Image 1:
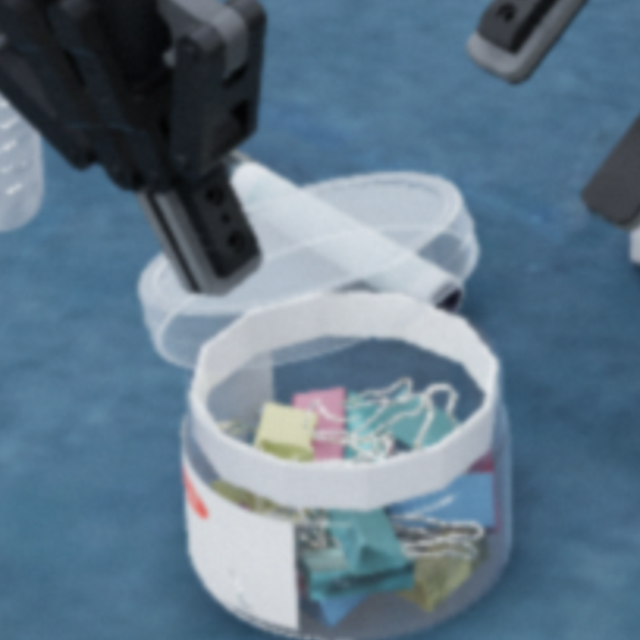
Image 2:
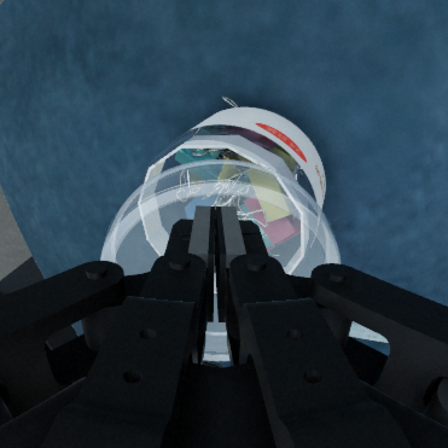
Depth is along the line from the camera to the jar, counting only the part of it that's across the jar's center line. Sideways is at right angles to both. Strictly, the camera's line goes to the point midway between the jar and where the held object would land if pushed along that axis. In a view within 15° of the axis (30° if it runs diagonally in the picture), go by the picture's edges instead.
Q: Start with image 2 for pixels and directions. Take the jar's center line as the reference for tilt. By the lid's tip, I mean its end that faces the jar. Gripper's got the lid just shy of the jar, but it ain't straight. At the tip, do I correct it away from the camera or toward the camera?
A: Toward

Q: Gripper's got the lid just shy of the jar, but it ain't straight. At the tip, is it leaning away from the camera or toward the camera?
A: Away

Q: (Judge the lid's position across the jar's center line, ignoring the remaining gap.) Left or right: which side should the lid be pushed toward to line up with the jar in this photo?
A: left

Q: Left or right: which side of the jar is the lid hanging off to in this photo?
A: right

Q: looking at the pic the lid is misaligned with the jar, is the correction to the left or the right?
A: to the left

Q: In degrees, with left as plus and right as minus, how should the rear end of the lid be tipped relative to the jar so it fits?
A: +18°
